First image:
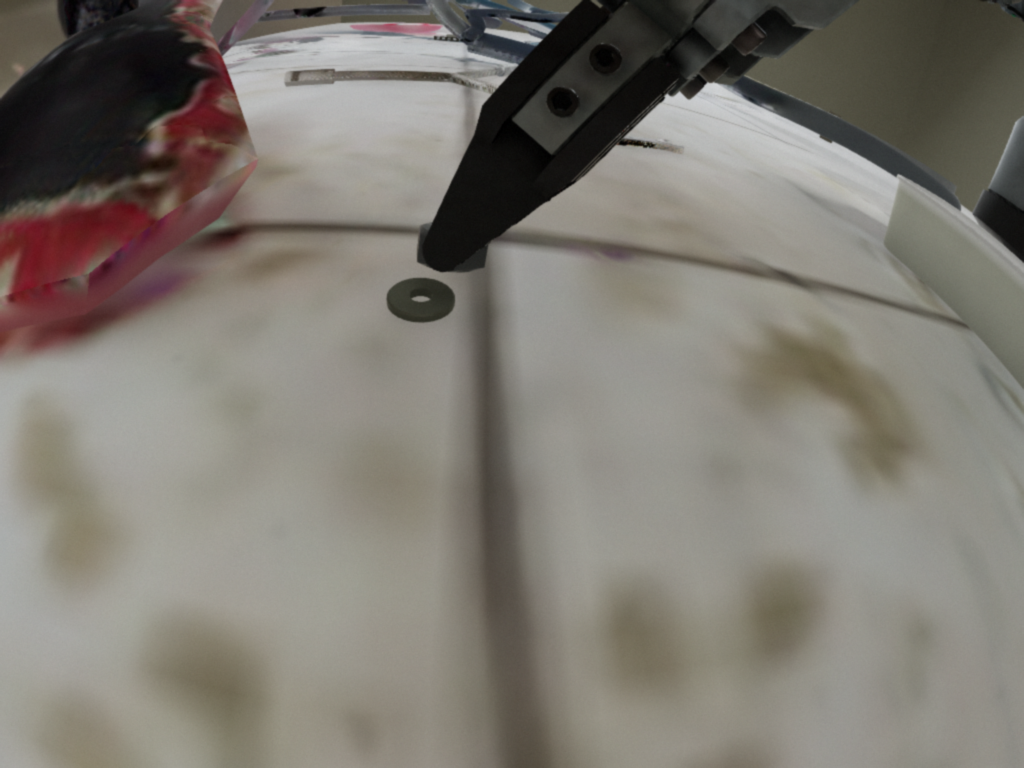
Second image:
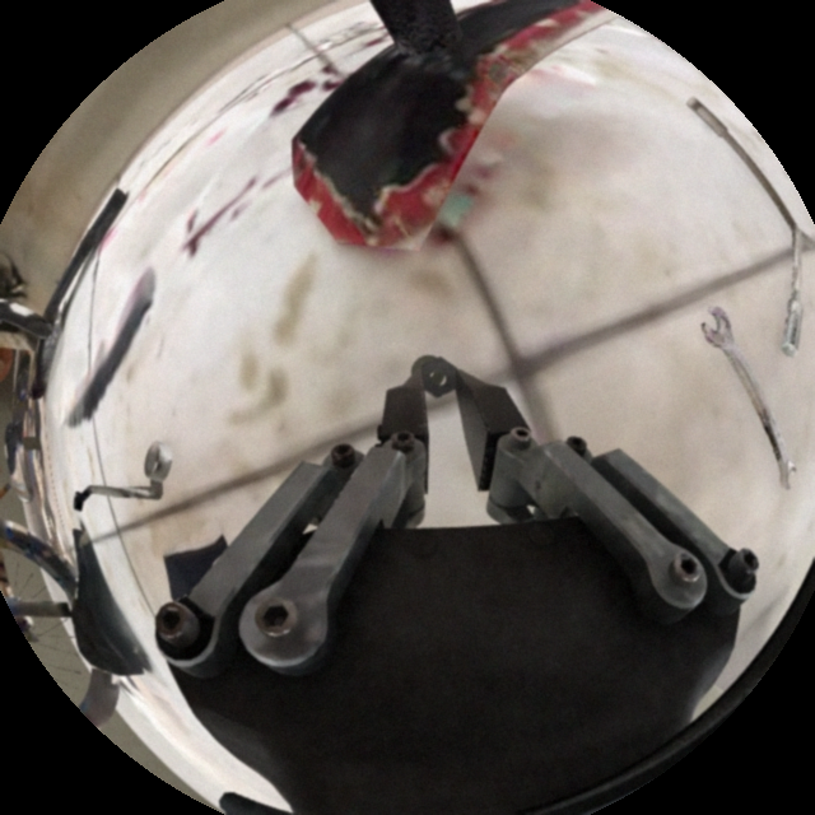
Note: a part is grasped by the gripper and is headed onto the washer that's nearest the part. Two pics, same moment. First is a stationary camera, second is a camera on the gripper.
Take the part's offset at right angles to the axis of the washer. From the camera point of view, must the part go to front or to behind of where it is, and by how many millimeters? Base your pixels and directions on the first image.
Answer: To front, 4 mm

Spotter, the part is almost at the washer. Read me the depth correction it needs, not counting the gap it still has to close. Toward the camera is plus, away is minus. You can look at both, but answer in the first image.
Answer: +4 mm

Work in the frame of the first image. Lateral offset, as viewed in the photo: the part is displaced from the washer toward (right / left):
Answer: Right

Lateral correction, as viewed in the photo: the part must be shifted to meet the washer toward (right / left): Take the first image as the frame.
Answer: Left

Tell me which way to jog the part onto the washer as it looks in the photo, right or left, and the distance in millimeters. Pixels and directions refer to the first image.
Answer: Left, 6 millimeters

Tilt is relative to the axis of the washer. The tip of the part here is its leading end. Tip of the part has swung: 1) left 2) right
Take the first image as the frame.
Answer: 1

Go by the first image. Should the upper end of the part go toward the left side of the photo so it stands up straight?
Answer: Yes

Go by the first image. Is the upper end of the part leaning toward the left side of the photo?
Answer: No

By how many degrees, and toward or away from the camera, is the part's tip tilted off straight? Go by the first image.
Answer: 13 degrees, toward the camera.

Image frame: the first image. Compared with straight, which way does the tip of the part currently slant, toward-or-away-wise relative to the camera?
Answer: Toward the camera
